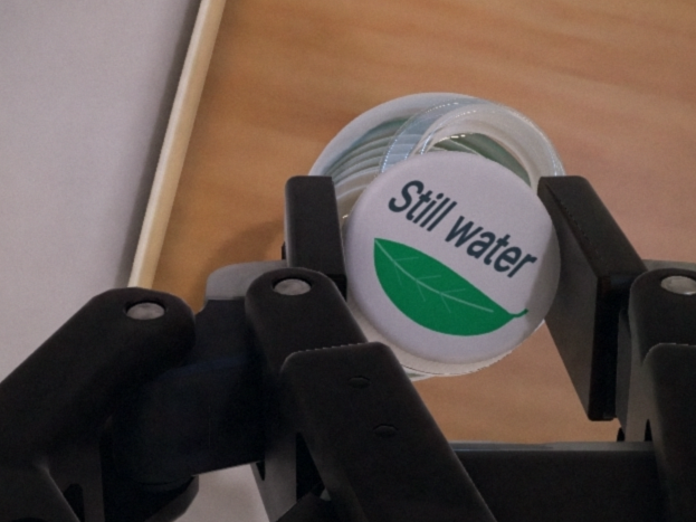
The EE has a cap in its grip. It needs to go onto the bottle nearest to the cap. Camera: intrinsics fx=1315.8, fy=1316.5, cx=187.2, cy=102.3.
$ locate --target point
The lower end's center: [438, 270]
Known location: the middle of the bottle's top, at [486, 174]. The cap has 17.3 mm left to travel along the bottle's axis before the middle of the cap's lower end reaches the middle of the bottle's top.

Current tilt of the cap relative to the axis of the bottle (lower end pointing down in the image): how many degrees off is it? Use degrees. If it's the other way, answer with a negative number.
3

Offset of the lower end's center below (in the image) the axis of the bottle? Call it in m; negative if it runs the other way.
0.0184

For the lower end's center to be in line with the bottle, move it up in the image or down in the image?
Up

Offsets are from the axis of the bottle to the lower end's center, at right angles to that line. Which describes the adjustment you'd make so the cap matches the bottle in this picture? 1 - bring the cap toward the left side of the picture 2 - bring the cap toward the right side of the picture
2

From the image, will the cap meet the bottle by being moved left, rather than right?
No

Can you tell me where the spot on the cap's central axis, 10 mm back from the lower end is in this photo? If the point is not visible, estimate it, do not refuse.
[447, 259]

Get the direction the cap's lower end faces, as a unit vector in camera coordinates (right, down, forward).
[0.05, 0.28, 0.96]

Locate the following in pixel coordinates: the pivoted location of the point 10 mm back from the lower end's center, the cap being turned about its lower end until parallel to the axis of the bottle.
[446, 263]

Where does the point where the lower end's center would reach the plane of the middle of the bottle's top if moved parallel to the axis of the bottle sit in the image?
[425, 281]

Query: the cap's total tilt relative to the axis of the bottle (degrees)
3
